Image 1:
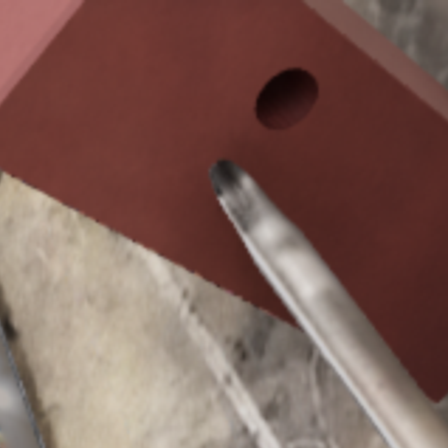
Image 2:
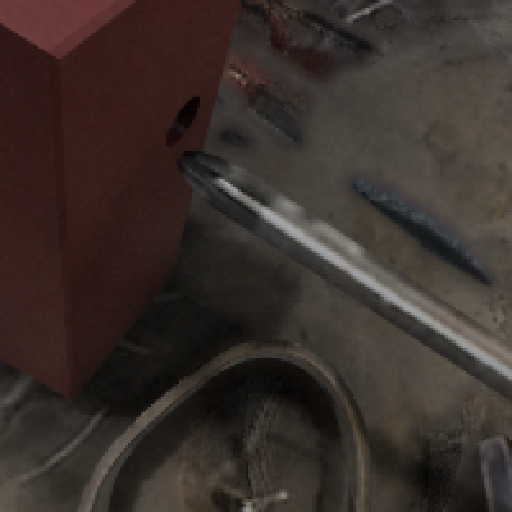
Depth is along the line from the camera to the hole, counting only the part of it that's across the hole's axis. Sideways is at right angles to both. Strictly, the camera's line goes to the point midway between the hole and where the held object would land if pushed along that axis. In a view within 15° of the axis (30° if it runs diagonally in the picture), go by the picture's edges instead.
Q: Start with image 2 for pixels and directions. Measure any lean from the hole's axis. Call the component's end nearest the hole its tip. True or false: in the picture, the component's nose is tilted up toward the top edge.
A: True

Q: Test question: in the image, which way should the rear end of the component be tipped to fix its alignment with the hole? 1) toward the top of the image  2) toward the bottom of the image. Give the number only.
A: 1

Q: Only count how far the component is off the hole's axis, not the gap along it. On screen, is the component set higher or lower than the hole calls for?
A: lower

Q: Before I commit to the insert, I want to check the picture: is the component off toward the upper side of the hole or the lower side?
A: It's off toward the lower side in the picture.

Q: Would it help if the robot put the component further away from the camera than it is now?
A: Yes

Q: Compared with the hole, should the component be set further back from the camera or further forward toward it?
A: Further back
